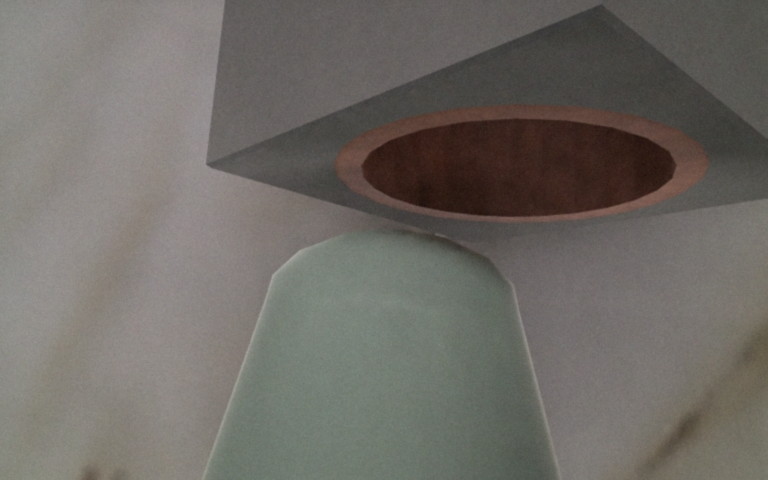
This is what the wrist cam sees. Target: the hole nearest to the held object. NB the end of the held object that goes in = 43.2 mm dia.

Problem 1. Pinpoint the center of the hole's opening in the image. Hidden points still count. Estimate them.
(512, 178)
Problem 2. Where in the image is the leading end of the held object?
(397, 229)
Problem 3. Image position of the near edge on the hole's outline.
(529, 118)
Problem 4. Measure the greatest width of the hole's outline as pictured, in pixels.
315 px
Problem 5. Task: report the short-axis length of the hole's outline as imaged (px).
98 px
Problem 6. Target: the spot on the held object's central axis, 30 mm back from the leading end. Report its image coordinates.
(385, 439)
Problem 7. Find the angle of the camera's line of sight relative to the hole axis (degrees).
72 degrees
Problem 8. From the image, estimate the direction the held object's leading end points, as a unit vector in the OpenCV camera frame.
[0.06, -1.00, 0.04]
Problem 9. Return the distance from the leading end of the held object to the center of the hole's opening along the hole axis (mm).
9 mm
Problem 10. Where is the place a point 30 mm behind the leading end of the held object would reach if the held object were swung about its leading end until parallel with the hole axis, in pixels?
(386, 445)
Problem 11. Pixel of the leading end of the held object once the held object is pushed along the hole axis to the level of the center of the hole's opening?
(399, 173)
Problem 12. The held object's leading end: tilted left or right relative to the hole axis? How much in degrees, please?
right, 1 degree
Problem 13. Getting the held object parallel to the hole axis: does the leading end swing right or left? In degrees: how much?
left, 1 degree
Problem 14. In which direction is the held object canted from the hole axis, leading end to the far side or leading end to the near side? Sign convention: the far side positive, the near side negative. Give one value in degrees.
-10
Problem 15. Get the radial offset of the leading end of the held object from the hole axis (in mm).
16 mm
